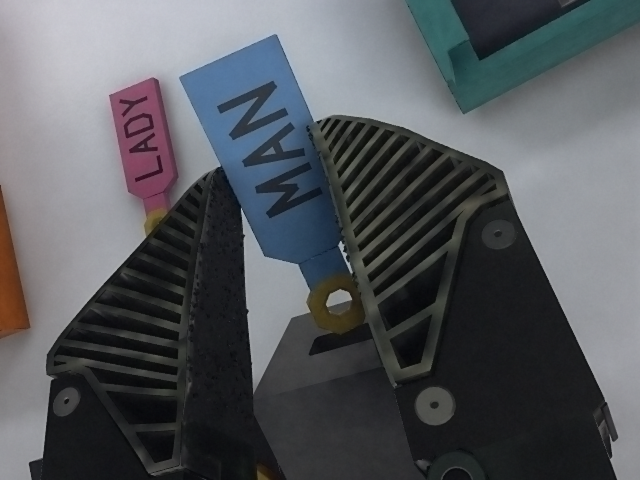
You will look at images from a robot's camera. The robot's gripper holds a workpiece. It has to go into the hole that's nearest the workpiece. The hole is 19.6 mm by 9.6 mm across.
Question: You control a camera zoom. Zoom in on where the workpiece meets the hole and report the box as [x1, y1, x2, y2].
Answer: [180, 90, 480, 390]
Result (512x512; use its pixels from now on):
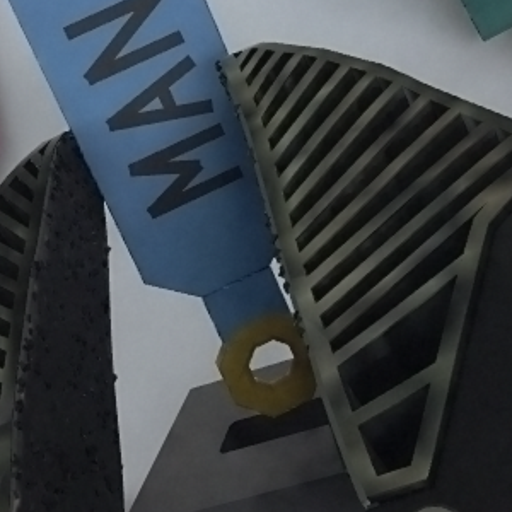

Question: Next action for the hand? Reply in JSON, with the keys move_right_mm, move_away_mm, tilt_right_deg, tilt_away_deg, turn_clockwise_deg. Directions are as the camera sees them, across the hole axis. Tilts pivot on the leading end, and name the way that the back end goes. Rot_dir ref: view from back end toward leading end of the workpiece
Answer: {"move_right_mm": -1.7, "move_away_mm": 5.9, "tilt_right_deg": 1, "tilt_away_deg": 1, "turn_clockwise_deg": 23}

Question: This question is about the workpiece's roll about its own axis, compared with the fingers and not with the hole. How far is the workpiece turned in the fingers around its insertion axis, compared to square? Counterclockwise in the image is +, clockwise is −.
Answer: 16°

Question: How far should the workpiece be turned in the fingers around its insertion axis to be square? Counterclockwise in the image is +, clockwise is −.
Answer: -16°
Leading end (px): (291,404)
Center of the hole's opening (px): (285,421)
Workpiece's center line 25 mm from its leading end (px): (218,245)
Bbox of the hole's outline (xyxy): [217, 387, 351, 455]
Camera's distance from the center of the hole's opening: 16.3 cm
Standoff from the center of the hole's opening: 4.5 mm
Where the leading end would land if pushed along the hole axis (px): (303,432)
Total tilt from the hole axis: 1 degree
